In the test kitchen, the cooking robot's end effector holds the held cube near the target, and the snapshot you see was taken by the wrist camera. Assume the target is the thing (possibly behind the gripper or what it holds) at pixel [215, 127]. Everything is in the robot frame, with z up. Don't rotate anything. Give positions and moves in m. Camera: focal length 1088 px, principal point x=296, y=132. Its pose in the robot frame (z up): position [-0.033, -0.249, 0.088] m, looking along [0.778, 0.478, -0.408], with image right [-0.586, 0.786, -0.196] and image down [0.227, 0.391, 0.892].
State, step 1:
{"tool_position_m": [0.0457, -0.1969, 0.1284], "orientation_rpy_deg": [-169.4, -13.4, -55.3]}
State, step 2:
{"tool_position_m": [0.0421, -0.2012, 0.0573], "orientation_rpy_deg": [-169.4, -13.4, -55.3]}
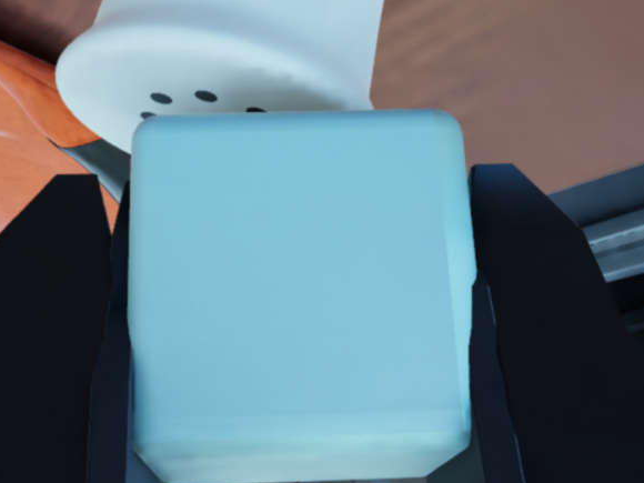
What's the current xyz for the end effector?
[0.0421, -0.2012, 0.0573]

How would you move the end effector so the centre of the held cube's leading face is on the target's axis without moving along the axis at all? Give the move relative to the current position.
[0.0069, -0.0044, 0.0000]

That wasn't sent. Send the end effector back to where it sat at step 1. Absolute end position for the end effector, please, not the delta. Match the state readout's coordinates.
[0.0457, -0.1969, 0.1284]

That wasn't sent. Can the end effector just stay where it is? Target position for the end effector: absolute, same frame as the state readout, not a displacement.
[0.0421, -0.2012, 0.0573]
